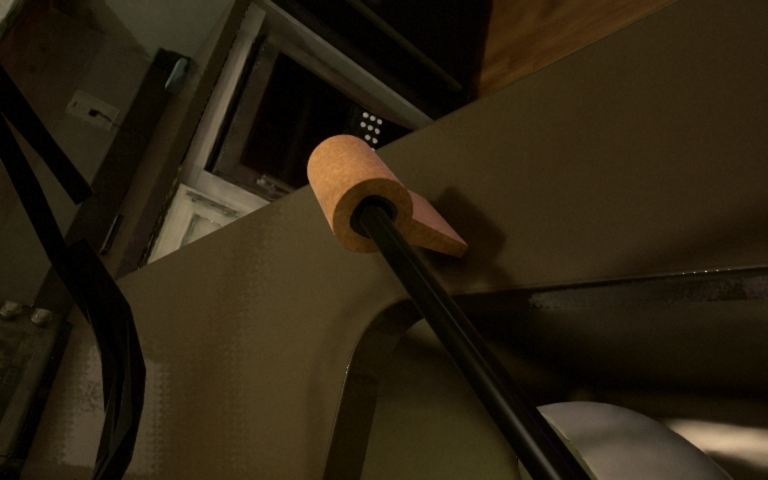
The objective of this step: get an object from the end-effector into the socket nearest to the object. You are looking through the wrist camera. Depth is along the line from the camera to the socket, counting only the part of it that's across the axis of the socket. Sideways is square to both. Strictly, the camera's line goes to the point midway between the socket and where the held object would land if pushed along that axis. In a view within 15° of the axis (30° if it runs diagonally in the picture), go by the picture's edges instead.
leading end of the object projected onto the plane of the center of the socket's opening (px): (367, 210)
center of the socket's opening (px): (373, 217)
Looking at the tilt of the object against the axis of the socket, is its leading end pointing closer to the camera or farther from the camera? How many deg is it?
closer, 2 deg
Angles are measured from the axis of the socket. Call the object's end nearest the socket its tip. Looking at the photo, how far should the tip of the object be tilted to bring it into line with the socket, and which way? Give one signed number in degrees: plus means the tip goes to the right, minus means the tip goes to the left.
2°
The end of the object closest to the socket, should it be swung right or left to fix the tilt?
It should be swung right.
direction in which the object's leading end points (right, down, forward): [-0.36, -0.51, 0.78]
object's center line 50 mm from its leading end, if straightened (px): (433, 311)
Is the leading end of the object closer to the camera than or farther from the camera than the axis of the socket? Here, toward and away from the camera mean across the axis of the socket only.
closer
